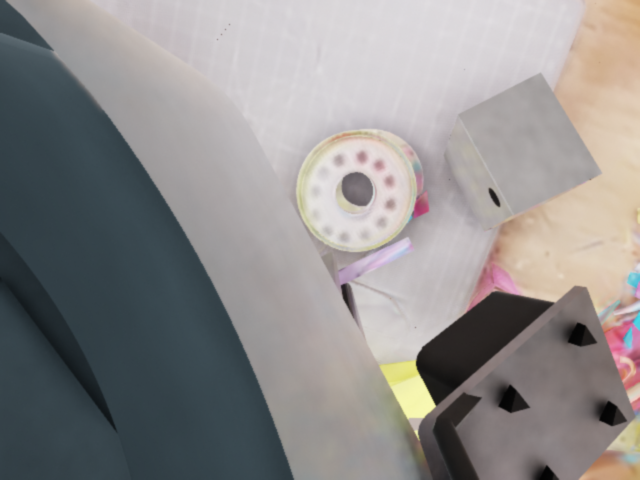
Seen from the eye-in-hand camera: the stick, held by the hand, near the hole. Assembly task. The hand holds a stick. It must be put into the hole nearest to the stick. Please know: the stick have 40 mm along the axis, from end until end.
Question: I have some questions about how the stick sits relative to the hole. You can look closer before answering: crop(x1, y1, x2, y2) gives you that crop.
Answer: crop(320, 140, 580, 400)
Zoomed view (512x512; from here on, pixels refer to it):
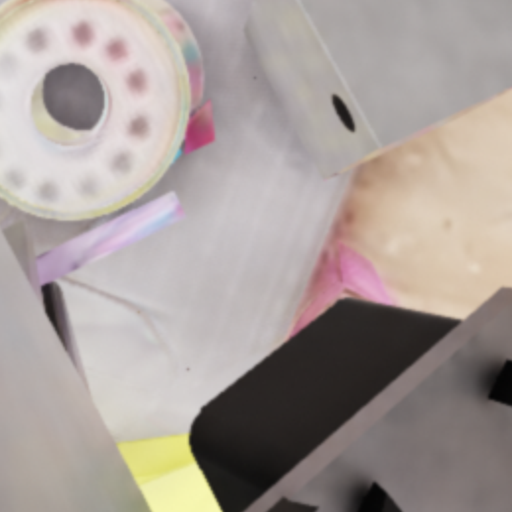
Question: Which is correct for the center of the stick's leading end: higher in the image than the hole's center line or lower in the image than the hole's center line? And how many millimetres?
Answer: 2.3 mm lower
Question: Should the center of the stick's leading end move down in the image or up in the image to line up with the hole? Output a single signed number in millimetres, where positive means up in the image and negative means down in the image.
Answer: +2.3
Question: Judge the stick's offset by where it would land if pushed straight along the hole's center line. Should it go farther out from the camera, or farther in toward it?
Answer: Farther out from the camera, 4.4 mm.
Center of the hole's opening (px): (343, 113)
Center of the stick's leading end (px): (180, 204)
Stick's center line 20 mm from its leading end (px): (89, 247)
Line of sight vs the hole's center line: 74°
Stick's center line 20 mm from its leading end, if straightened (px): (89, 247)
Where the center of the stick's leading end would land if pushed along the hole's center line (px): (354, 120)
